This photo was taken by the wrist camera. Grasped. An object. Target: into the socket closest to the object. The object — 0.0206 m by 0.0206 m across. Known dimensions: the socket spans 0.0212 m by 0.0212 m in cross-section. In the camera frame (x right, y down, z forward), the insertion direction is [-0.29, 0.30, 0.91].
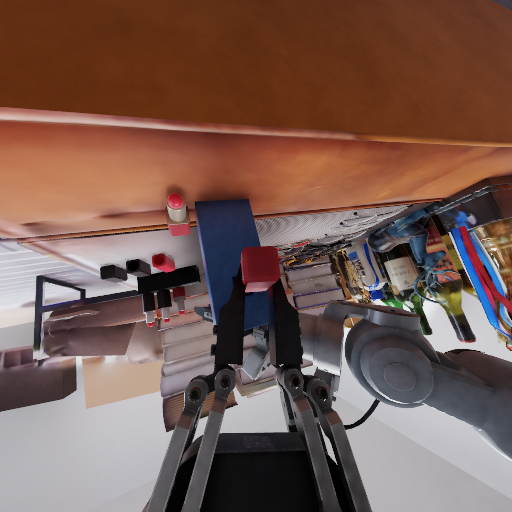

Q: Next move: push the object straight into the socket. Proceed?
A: No. Tilt the object's tail end 11° to the right, pivoting on its leading end. Roll it 9° anticlockwise, as seen from its tail end. Then push it straight in.
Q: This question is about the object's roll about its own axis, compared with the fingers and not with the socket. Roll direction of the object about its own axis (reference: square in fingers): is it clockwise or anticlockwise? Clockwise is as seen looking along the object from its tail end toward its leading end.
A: Anticlockwise
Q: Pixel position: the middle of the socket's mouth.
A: [244, 284]
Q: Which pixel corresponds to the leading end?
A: [253, 278]
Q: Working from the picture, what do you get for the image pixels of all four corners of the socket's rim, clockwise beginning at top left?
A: [231, 275], [253, 271], [258, 293], [236, 298]
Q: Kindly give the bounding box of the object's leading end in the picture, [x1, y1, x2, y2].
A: [239, 265, 268, 292]
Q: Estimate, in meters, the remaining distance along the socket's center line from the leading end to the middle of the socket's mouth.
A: Hard to tell from this far: probably 0.015 to 0.034 m. A closer look would settle it.
